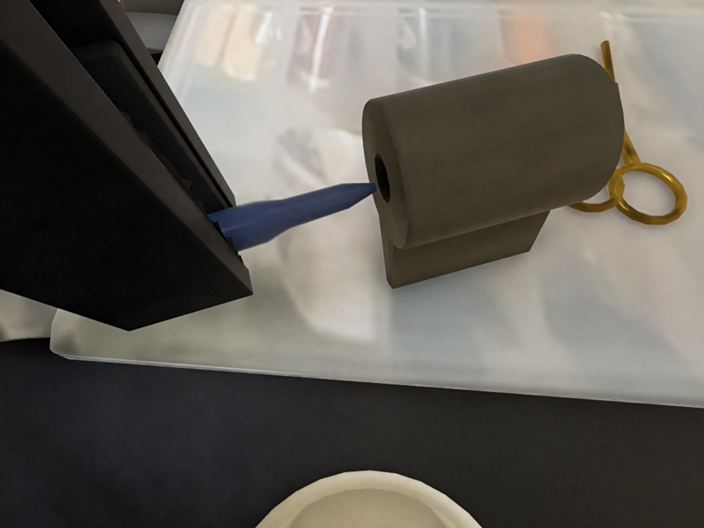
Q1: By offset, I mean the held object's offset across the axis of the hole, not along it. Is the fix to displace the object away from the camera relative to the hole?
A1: Yes
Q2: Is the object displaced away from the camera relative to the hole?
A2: No
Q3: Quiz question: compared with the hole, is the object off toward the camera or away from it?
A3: Toward it
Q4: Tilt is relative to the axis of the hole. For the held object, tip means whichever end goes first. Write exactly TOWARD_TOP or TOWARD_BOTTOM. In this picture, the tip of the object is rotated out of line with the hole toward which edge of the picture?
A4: TOWARD_TOP
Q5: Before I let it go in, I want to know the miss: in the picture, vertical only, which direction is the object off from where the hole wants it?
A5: Down
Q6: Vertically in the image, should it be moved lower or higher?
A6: Higher
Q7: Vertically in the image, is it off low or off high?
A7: Low
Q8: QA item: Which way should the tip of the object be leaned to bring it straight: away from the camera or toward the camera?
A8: The tip should be leaned 3° away from the camera.
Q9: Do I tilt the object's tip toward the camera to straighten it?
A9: No.
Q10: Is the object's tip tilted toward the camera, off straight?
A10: Yes.
